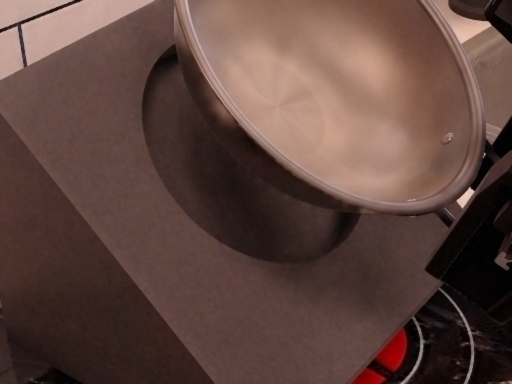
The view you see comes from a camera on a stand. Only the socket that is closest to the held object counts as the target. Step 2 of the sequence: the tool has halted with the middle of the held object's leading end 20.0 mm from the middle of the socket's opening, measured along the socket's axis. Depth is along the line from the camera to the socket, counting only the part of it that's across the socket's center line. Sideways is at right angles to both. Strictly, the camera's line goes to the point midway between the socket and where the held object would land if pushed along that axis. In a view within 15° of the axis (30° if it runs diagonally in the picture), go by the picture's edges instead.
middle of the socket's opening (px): x=260, y=142
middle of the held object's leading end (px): x=275, y=108
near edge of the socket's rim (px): x=184, y=211
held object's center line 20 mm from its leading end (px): x=317, y=67
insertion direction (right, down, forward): [-0.51, 0.42, 0.75]
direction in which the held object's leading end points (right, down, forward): [-0.54, 0.48, 0.69]
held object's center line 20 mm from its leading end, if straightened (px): x=315, y=71
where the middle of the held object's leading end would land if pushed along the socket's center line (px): x=239, y=141
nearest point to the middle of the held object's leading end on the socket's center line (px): x=296, y=109

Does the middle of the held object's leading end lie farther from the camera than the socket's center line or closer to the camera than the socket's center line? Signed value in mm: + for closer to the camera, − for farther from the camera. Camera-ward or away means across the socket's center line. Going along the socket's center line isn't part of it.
+6

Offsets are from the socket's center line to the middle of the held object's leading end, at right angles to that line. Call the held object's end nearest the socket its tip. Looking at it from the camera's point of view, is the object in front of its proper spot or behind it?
front

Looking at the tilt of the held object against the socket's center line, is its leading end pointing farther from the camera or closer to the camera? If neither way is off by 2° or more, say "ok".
closer

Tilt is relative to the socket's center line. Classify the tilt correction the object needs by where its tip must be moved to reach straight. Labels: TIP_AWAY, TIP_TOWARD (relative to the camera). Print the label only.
TIP_AWAY

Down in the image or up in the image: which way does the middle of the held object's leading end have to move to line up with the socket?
down

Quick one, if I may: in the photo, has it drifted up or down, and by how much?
Up, 4 mm

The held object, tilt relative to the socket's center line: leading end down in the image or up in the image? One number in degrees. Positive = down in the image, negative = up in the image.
+1
